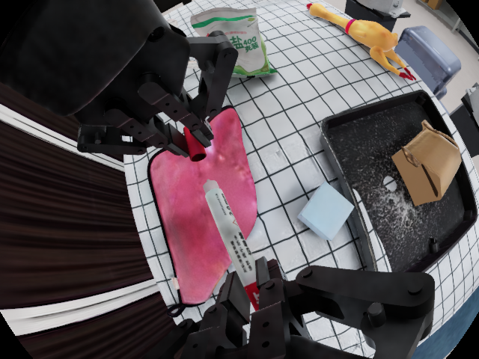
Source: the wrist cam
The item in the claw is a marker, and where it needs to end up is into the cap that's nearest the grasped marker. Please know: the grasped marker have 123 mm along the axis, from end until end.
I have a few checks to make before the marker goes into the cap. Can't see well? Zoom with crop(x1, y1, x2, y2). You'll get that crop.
crop(140, 120, 260, 240)
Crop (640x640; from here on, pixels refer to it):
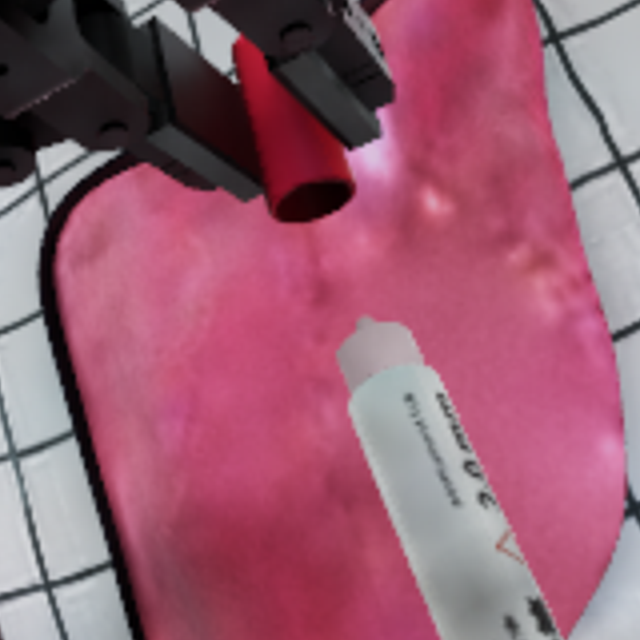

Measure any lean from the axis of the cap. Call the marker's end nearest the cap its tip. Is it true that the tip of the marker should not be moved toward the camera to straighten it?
No

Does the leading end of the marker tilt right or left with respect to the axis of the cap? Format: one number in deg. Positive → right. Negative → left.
-3

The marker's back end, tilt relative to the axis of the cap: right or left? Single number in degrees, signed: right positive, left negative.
+3

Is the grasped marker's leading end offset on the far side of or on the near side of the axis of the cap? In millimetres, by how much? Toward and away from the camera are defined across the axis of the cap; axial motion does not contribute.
4 mm to the near side

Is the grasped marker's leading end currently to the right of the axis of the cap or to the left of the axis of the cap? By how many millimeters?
2 mm right

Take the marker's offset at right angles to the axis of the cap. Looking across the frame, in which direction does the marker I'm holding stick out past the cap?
To the right.

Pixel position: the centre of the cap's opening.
x=313, y=202

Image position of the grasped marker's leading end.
x=362, y=319

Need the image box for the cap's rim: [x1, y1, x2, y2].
[275, 181, 351, 222]

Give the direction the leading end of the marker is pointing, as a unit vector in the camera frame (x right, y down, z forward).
[-0.40, -0.75, 0.53]

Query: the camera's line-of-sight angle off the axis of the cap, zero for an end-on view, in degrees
63

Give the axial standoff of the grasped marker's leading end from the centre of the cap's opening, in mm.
25

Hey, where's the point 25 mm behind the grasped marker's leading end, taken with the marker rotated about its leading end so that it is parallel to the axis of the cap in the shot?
x=411, y=461

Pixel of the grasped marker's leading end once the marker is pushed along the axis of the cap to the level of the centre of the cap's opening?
x=320, y=189

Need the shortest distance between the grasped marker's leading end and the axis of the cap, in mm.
4
